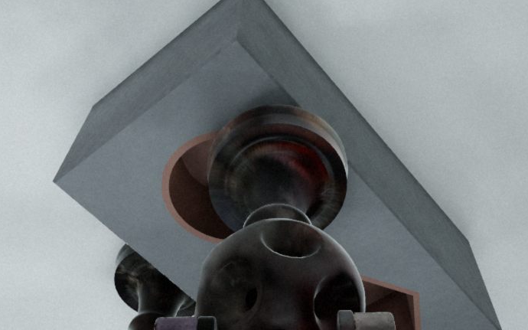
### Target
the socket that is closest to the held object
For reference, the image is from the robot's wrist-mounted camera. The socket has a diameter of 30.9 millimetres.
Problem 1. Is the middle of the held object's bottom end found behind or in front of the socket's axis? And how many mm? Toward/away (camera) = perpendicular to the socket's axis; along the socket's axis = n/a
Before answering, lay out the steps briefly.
Leading end at (276, 167), socket at (232, 191)
Gap along the axis ≈ 9.6 mm
Pushed straight in, it lands at (277, 144)
Its miss has a component of 50.2 px toward the viewer
Scale that way ≈ 3.5 px/mm
Offset = 50.2 / 3.5 = 14.3 mm
Final answer: in front, 14.3 mm
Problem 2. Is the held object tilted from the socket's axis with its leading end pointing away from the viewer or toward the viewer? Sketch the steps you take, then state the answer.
If it were straight, the held object would be seen about 34° from end-on
It's seen about 27° from end-on
Its back end leans 34 - 27 = 7° toward the viewer, so its leading end points away from the viewer
Final answer: away
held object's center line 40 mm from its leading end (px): (280, 280)
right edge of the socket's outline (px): (295, 195)
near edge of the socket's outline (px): (234, 137)
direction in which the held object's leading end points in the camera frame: [0.03, -0.42, 0.91]
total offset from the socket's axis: 17.4 mm
